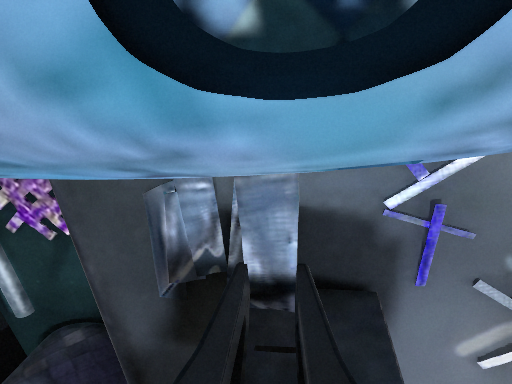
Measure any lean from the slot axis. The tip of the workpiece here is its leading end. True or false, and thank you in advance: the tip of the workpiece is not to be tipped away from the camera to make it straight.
True

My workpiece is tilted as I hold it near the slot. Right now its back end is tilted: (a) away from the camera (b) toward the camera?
b

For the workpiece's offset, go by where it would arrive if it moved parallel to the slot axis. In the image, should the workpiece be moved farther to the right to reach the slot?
Yes

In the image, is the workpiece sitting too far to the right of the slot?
No

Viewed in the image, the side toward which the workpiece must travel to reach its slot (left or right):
Right

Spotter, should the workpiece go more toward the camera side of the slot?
Yes

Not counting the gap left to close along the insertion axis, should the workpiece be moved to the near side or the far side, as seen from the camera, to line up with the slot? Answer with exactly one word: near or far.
near

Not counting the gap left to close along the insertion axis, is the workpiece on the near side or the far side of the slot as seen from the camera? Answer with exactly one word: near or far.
far
